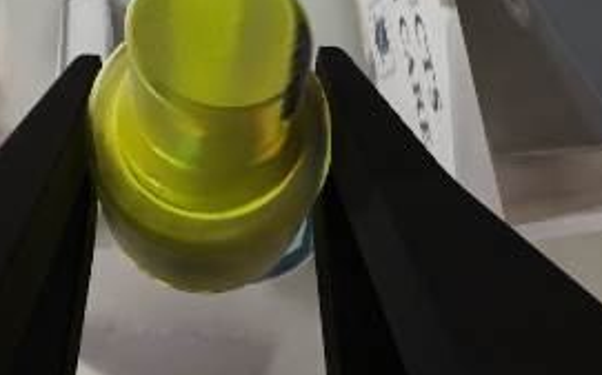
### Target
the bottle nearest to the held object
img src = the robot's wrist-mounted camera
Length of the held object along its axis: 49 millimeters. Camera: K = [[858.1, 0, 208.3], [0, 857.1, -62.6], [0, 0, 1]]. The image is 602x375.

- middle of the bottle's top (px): [250, 205]
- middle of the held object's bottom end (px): [202, 182]
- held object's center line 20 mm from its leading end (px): [207, 135]
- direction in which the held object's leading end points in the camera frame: [-0.04, 0.52, 0.86]
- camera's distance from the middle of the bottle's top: 14.8 cm
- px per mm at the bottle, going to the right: 6.1
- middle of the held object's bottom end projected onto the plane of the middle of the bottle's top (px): [201, 182]
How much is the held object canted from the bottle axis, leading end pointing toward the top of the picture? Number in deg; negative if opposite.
-15
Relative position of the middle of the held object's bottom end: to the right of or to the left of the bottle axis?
left
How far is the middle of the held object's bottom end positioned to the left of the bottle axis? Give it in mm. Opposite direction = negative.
8.0
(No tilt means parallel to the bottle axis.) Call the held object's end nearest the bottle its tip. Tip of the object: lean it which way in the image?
Right
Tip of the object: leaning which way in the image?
Left
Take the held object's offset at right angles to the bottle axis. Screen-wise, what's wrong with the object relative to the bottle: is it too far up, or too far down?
It's too far up on the screen.
